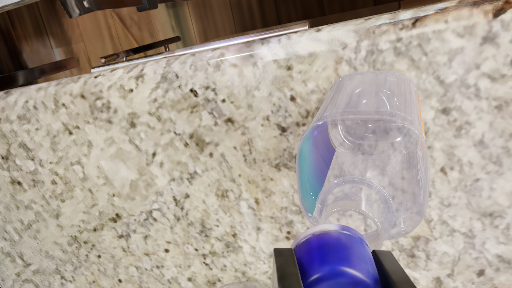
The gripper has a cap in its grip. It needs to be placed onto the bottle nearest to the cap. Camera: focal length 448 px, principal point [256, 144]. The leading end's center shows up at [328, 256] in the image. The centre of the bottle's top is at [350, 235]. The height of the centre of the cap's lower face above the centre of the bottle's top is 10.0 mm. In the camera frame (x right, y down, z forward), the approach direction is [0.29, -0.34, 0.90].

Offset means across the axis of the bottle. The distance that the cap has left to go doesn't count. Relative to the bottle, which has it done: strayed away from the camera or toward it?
away
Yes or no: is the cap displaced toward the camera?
No
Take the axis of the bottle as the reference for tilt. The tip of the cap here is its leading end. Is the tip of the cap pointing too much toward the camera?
Yes
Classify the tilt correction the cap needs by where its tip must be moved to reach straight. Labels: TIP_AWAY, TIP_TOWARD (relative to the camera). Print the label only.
TIP_AWAY
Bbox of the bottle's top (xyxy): [317, 206, 383, 263]
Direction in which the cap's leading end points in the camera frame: [0.00, -0.45, 0.89]
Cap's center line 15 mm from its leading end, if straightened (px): [322, 280]
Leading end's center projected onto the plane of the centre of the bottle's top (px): [332, 242]
